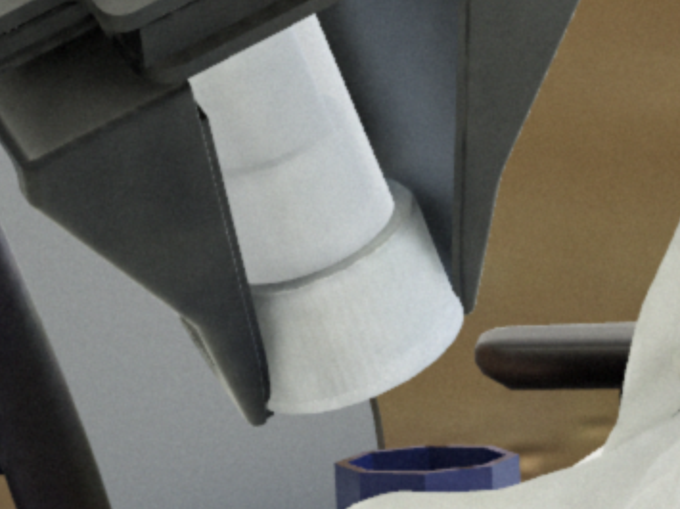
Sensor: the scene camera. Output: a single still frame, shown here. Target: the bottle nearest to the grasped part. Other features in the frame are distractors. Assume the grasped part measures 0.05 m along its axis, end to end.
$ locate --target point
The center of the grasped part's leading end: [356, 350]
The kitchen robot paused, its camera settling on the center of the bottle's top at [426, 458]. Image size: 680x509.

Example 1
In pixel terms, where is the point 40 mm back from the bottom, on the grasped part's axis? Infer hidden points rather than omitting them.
[238, 69]
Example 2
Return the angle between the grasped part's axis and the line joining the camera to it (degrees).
65°
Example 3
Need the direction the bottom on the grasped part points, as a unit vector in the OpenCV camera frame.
[0.33, 0.85, 0.41]
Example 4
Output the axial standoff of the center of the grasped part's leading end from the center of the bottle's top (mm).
12.7 mm
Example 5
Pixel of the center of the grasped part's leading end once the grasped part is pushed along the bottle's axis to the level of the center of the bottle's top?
[361, 454]
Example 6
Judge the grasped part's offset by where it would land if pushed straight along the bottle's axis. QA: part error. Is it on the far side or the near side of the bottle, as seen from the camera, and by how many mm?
Far side, 6.3 mm
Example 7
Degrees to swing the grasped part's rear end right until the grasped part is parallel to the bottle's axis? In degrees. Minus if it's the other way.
18
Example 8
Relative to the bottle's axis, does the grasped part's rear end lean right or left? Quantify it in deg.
Left, 18°
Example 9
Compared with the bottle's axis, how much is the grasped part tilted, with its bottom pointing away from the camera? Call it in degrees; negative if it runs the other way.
19
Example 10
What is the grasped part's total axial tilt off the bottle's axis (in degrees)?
26°
